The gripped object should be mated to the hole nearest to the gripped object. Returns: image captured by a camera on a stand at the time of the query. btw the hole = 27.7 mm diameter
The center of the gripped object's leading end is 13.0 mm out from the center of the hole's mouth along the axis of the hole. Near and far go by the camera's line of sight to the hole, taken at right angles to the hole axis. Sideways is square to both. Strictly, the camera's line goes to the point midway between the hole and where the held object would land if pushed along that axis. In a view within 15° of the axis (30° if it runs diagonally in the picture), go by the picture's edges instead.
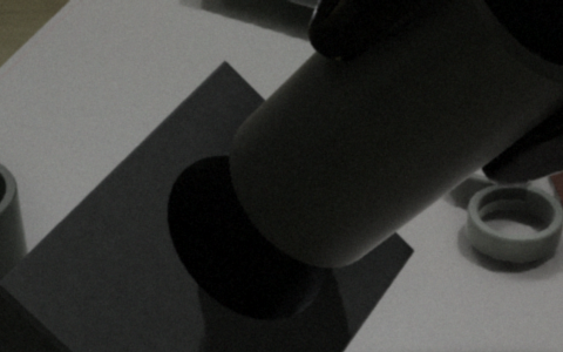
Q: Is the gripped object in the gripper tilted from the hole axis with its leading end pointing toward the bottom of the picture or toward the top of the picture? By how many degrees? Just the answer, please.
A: Up, 0.6 deg

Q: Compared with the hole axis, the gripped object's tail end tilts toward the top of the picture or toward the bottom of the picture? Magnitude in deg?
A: Down, 0.6 deg

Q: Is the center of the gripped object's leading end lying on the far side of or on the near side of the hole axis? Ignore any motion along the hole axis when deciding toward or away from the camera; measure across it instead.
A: Far side
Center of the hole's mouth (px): [248, 236]
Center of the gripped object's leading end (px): [304, 188]
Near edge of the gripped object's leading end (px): [256, 231]
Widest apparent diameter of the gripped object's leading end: 179 px
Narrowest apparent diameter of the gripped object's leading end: 123 px
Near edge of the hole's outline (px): [196, 282]
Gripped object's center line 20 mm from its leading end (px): [386, 118]
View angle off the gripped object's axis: 46.5 deg
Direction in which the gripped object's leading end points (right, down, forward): [-0.55, 0.37, 0.75]
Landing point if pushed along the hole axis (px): [258, 229]
